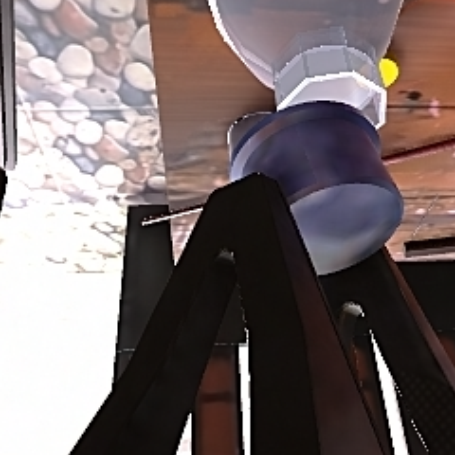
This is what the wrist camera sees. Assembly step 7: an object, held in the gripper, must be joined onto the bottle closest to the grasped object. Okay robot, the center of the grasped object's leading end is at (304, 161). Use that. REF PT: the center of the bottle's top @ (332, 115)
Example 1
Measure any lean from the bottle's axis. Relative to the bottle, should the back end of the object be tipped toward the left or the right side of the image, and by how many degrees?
Toward the left side, 9 degrees
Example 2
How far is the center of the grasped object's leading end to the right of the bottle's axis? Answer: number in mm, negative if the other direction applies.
-8.0
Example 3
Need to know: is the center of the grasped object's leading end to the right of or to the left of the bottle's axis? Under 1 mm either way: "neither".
left
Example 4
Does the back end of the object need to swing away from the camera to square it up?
Yes
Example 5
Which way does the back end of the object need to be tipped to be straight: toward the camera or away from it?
The back end needs to be tipped away from the camera.
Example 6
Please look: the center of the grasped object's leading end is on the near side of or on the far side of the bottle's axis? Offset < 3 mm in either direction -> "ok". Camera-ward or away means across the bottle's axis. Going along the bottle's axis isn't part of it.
near side
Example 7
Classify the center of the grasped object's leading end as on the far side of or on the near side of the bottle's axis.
near side
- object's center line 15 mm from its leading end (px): (325, 214)
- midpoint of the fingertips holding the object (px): (304, 217)
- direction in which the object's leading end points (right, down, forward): [-0.25, -0.74, 0.62]
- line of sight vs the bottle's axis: 46 degrees
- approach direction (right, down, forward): [-0.10, -0.80, 0.60]
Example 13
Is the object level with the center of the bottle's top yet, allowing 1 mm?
no
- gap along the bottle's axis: 16.9 mm
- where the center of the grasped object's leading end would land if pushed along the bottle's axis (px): (296, 106)
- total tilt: 10 degrees
